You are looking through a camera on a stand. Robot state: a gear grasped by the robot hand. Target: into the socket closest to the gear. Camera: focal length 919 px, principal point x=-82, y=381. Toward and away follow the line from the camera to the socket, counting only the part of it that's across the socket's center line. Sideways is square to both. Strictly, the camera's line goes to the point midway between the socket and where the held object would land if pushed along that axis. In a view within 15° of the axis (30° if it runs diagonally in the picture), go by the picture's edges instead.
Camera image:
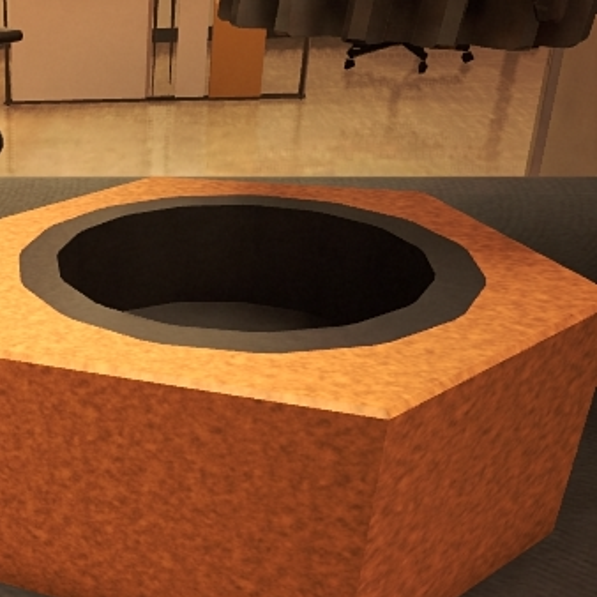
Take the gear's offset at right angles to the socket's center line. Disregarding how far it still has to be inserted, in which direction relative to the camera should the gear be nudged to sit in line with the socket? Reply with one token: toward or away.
toward

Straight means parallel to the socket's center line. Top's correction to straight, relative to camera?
2° toward the camera.

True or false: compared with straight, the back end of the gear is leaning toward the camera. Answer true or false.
false

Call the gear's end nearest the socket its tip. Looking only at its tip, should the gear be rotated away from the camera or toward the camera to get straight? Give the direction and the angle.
Away from the camera, 2°

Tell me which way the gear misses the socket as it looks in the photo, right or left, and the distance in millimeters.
Right, 15 millimeters

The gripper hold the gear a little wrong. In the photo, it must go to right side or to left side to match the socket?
Left side

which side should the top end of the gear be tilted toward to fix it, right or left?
left
